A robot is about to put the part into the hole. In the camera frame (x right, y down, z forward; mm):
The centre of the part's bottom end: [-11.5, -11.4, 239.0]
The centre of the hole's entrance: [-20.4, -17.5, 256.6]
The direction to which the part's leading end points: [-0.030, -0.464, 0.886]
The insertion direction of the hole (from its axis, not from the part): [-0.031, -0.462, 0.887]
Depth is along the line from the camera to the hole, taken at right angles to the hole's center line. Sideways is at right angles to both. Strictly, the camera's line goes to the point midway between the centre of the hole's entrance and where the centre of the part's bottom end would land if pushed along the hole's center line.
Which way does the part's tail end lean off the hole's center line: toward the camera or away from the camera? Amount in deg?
0°
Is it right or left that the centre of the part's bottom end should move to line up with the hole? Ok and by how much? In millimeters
Left, 8 mm
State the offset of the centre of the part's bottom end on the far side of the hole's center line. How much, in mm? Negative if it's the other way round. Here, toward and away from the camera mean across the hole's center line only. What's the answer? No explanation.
-3
